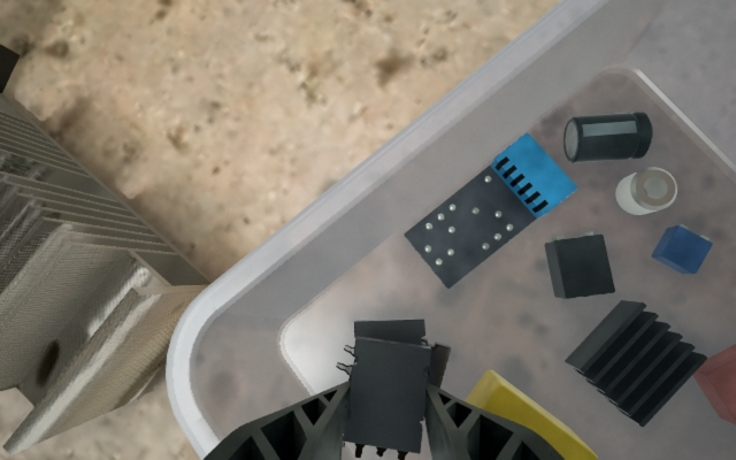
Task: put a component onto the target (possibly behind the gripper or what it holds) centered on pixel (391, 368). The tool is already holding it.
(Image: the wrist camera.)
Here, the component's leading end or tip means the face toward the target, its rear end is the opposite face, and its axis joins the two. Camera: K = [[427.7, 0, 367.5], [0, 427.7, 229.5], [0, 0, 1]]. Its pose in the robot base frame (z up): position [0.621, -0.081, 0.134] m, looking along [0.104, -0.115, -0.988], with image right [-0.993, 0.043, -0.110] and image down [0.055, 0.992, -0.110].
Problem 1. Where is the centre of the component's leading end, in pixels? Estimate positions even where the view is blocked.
[387, 390]
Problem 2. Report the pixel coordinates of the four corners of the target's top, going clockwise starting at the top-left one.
[353, 321], [425, 318], [430, 417], [357, 417]
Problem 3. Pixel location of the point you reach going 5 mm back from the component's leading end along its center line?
[387, 395]
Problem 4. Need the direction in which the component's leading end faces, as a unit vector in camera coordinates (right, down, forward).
[0.08, 0.12, 0.99]
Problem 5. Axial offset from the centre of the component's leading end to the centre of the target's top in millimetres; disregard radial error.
Can't tell exactly from nearly end-on: roughly 1 to 14 mm. A side view would settle it.
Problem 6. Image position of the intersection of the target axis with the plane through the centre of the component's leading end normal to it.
[390, 370]
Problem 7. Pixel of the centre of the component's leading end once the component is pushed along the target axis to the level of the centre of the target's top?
[388, 387]
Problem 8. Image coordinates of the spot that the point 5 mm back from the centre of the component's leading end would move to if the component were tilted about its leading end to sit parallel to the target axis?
[386, 395]
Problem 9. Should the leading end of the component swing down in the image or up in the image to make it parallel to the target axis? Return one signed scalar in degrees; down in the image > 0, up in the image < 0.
-1
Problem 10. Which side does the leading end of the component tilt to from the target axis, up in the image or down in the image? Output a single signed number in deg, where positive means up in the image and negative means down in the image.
-1
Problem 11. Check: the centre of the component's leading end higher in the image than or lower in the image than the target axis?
Lower
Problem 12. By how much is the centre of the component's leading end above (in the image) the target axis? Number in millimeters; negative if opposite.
-5.1
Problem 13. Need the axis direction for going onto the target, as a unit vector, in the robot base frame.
[0.00, 0.00, -1.00]
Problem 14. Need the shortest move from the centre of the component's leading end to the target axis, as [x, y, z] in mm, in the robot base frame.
[-1.0, -5.0, 0.0]
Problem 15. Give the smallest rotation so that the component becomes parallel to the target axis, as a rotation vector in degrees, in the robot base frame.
[-1, 2, 0]
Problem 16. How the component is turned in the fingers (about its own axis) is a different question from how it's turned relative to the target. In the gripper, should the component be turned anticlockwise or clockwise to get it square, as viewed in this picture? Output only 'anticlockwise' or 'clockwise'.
anticlockwise
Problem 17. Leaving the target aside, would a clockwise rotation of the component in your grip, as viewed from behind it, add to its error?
Yes
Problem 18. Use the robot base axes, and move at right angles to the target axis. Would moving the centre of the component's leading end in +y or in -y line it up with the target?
-y
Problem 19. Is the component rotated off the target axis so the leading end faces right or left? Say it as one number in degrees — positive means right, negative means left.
-2
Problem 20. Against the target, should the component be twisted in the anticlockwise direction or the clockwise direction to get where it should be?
anticlockwise
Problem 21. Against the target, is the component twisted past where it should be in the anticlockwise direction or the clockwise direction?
clockwise
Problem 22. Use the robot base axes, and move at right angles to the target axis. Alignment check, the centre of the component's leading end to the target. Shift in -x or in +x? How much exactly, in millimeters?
1.0 mm -x
